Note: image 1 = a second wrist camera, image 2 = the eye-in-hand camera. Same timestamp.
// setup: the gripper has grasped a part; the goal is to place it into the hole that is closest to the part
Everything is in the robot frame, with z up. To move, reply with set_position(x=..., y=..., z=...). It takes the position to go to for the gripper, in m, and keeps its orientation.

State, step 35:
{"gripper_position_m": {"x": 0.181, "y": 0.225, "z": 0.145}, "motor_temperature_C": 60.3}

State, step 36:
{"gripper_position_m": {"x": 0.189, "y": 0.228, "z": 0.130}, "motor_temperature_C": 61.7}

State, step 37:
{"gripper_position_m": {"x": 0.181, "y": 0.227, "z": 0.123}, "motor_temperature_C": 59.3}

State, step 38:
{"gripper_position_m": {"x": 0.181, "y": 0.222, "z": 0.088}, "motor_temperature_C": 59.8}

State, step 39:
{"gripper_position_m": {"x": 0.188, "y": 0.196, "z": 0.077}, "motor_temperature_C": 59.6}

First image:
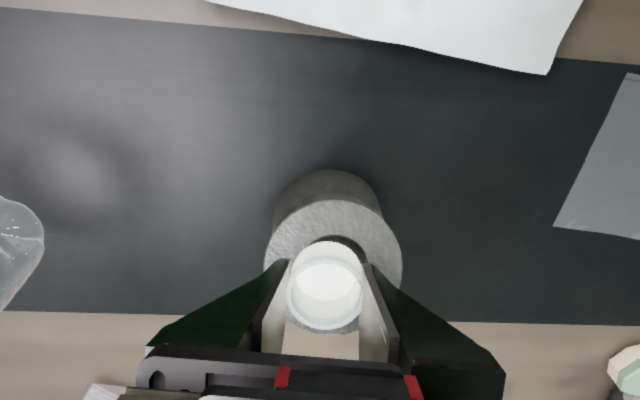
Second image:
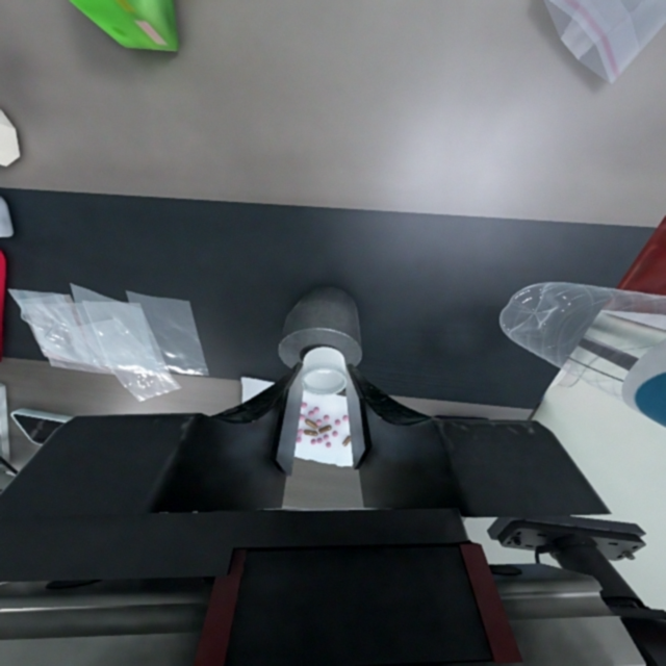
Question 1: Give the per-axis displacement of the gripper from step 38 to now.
{"x": 0.007, "y": -0.026, "z": -0.011}
